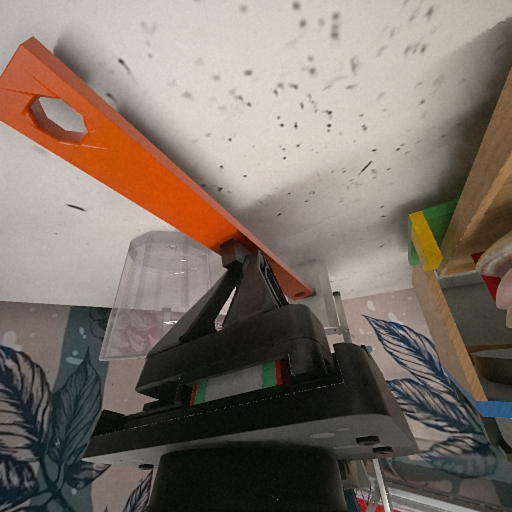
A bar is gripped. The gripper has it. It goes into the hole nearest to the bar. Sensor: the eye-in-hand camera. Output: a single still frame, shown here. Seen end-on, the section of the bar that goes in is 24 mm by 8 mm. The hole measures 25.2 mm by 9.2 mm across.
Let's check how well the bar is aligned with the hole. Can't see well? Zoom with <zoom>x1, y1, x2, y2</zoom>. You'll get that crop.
<zoom>240, 250, 340, 350</zoom>
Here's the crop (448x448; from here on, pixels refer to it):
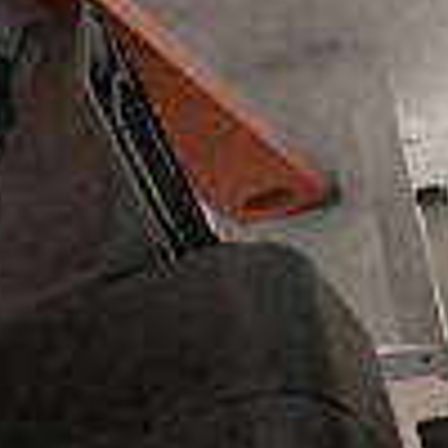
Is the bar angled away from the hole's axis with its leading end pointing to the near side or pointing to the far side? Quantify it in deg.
far side, 6°
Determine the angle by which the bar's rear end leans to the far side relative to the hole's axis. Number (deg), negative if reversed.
-6
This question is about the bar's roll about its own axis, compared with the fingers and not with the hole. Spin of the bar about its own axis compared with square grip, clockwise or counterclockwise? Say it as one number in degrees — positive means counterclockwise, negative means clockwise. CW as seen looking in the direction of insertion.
+1
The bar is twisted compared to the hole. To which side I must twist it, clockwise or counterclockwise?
Clockwise
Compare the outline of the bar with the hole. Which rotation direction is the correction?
Clockwise
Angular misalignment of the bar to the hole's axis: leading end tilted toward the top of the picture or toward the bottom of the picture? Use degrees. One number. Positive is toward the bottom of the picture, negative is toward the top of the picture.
+9
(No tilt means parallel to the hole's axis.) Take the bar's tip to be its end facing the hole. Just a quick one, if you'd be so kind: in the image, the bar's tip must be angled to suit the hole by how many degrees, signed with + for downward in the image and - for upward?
-9°
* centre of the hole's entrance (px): (295, 196)
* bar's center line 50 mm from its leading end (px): (204, 141)
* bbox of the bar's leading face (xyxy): [234, 166, 328, 229]
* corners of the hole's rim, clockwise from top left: (251, 189), (336, 169), (342, 204), (256, 222)
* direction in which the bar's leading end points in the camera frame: [0.50, 0.39, 0.77]
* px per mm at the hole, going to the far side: 3.5
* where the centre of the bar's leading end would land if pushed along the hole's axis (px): (297, 202)
